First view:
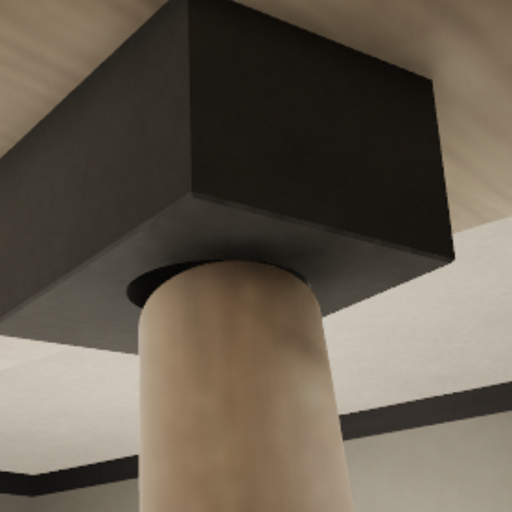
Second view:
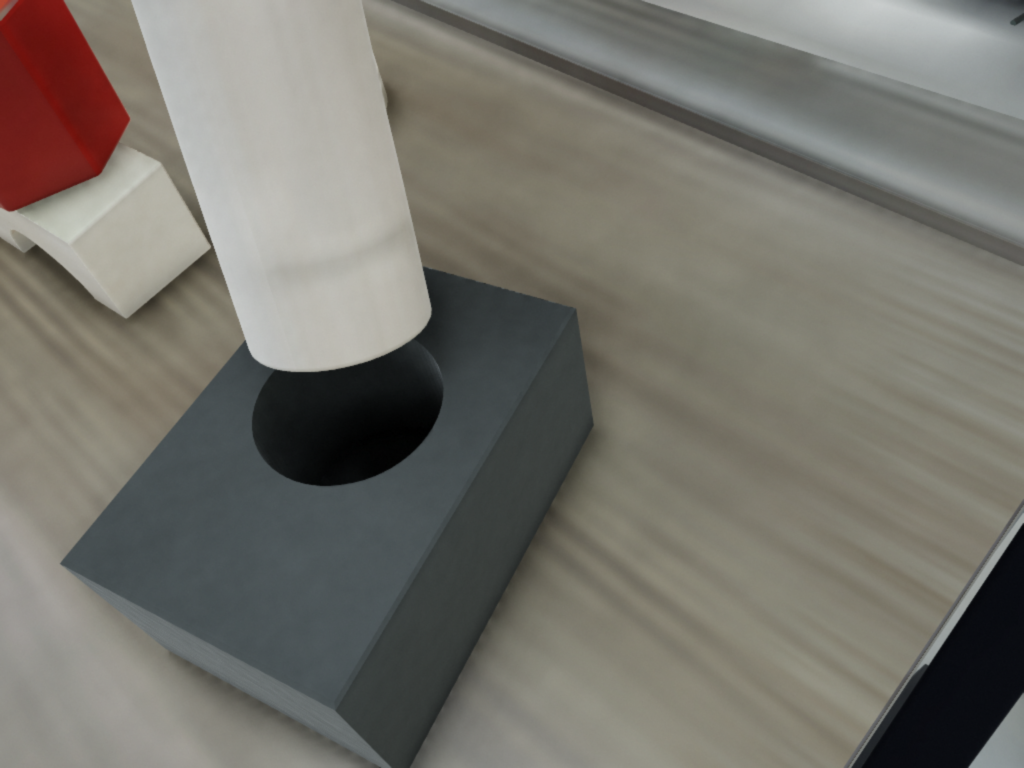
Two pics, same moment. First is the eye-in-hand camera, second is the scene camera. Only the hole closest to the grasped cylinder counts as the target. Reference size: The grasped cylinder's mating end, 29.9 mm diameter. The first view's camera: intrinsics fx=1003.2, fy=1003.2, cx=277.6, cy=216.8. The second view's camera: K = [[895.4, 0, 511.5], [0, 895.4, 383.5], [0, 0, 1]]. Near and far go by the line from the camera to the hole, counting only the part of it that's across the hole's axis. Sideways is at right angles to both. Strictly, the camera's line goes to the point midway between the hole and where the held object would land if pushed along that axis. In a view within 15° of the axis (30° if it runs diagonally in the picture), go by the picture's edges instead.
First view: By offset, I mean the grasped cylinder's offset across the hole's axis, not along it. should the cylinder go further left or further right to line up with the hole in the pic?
further left
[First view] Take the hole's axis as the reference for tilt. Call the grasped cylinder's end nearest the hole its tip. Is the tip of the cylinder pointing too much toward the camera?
No
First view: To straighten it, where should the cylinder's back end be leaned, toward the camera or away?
It should be leaned away from the camera.
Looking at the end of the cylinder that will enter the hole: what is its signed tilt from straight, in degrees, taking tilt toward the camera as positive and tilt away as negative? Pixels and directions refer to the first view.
-23°
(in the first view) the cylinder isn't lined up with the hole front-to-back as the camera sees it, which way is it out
forward, toward the camera
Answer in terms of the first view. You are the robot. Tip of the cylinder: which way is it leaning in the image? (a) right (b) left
b
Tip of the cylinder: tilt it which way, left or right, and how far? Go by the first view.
3° to the right
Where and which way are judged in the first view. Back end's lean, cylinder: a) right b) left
a
